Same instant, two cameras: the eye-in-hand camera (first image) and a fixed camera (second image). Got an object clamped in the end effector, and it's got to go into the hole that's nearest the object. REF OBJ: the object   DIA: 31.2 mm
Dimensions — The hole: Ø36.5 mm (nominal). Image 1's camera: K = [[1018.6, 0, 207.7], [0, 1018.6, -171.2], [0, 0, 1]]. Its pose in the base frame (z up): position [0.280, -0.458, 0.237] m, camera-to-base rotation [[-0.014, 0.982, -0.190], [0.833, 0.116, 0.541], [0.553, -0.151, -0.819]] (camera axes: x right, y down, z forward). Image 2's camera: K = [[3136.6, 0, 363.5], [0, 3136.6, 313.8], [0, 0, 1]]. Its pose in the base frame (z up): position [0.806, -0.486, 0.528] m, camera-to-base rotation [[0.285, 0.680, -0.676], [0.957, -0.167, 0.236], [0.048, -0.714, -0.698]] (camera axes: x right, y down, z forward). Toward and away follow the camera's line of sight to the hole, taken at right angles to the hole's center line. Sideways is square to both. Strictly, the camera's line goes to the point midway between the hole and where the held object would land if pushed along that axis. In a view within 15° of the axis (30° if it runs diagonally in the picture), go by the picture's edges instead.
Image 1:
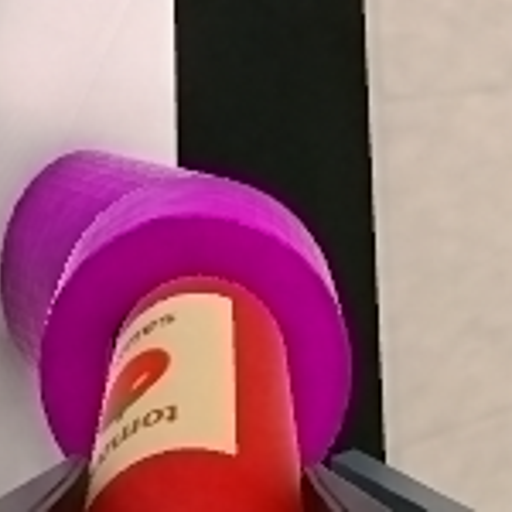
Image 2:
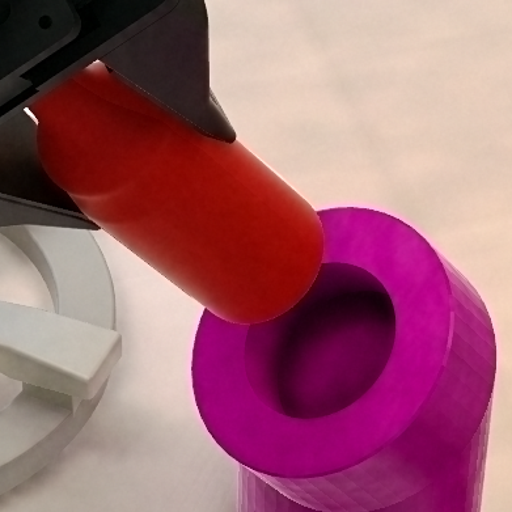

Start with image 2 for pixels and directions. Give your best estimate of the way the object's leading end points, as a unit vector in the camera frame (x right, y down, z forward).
[0.44, 0.37, 0.82]

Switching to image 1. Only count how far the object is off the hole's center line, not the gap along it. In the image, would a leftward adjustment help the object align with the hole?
Yes

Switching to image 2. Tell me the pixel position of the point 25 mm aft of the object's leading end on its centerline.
(206, 212)

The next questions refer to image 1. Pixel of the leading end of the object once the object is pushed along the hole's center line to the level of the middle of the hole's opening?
(201, 309)

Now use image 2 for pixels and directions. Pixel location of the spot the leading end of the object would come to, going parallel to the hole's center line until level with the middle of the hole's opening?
(302, 293)

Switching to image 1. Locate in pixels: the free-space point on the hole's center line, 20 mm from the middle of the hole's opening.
(193, 428)

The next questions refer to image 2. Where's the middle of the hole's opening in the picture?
(319, 339)

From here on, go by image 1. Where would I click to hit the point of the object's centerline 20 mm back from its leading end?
(198, 419)

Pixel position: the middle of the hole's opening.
(194, 371)

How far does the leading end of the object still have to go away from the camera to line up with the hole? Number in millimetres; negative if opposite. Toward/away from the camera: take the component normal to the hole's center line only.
12.5

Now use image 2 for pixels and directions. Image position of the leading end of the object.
(262, 259)

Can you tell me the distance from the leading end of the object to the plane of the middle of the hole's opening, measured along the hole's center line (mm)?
19.3

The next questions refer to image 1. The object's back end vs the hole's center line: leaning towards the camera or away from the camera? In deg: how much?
0°

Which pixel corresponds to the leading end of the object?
(200, 357)

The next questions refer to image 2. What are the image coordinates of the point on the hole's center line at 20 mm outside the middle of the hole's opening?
(277, 304)

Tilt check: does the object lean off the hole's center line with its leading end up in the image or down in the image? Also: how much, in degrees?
1° up
